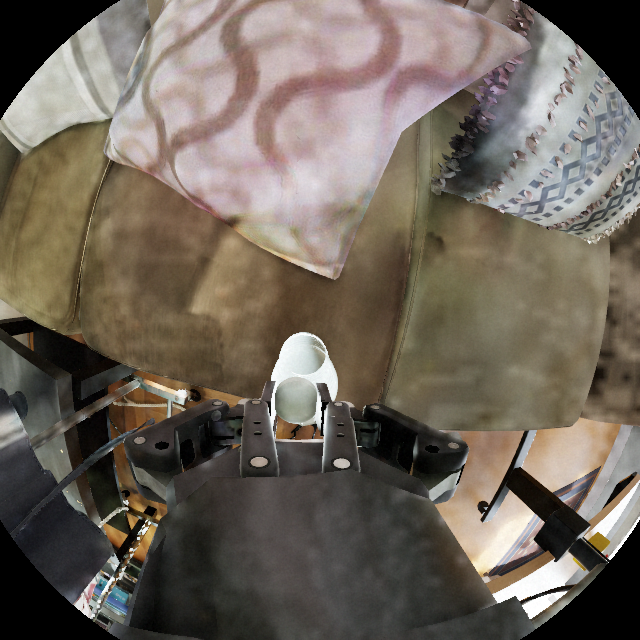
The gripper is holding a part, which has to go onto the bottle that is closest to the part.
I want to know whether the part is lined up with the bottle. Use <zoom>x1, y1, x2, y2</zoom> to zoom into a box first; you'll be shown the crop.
<zoom>230, 340, 350, 460</zoom>
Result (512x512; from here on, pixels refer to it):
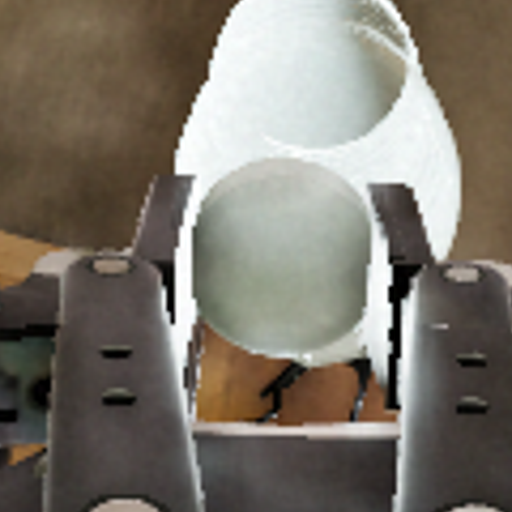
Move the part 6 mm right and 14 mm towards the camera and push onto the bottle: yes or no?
No. That move goes the wrong way. Shift the part 6 mm right and 14 mm away from the camera. Then push it straight on.
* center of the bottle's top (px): (321, 305)
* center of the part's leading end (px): (283, 244)
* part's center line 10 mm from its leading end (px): (283, 268)
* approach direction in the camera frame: [-0.08, -0.10, 0.99]
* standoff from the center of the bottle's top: 7 mm
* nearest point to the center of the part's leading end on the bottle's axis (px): (322, 324)
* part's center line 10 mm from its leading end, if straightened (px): (282, 269)
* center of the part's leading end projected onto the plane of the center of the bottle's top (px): (283, 228)
